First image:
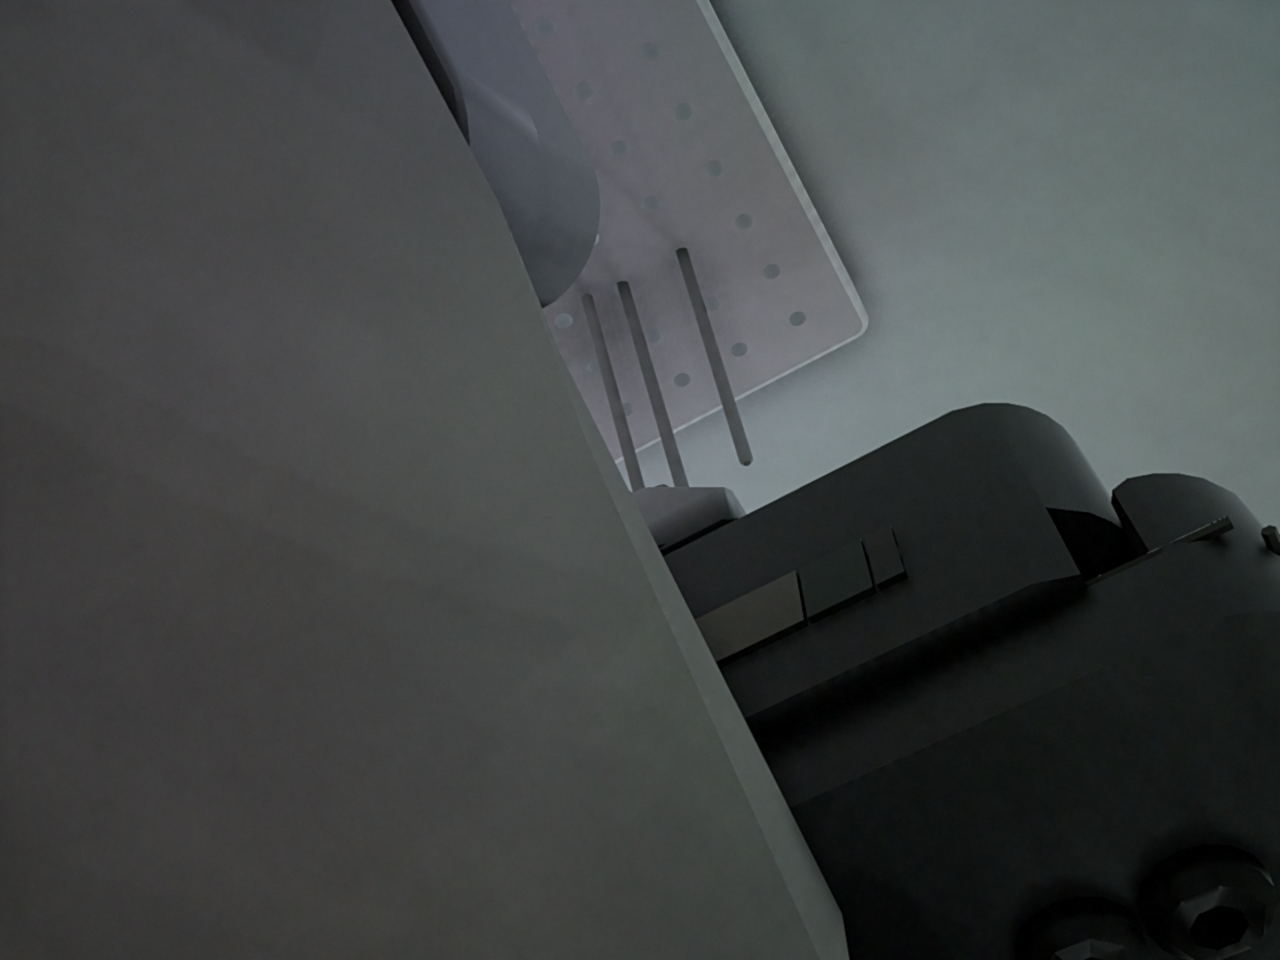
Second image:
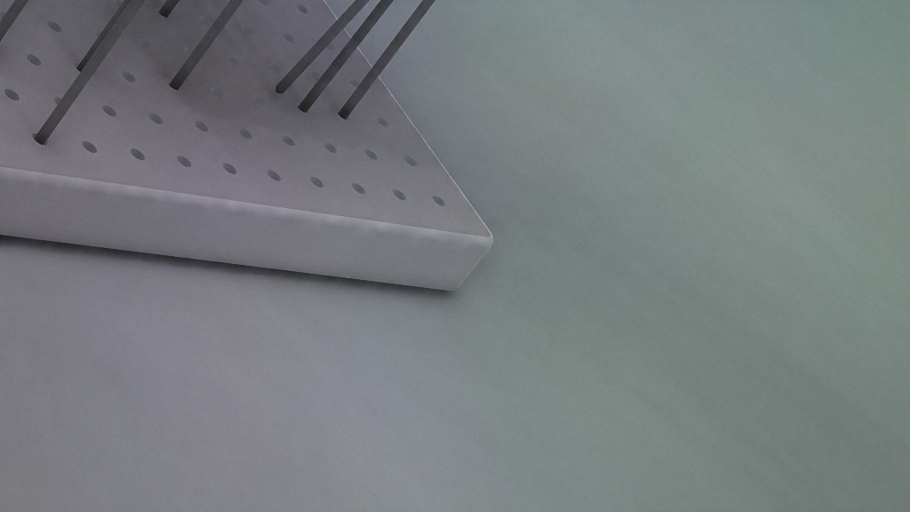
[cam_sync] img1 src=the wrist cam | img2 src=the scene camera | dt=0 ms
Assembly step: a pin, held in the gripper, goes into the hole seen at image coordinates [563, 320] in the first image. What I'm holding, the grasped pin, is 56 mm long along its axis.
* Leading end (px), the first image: (586, 295)
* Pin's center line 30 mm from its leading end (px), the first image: (625, 441)
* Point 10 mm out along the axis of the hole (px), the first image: (570, 360)
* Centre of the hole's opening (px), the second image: (260, 100)
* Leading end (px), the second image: (277, 91)
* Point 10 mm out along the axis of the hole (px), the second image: (294, 54)
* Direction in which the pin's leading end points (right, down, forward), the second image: [-0.62, 0.62, 0.47]
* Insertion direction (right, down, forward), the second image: [-0.57, 0.71, 0.41]
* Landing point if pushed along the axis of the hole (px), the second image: (275, 94)
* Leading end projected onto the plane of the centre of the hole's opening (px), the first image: (585, 293)
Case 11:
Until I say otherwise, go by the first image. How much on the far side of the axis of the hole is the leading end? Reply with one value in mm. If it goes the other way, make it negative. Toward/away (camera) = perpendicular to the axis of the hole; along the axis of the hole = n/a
-4
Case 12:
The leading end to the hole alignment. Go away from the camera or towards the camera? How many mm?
Away, 4 mm
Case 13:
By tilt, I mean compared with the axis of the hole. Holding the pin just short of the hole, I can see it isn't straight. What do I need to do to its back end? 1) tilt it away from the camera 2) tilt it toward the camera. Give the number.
2
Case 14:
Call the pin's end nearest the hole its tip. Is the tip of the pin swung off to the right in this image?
No.
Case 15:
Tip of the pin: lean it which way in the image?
Right
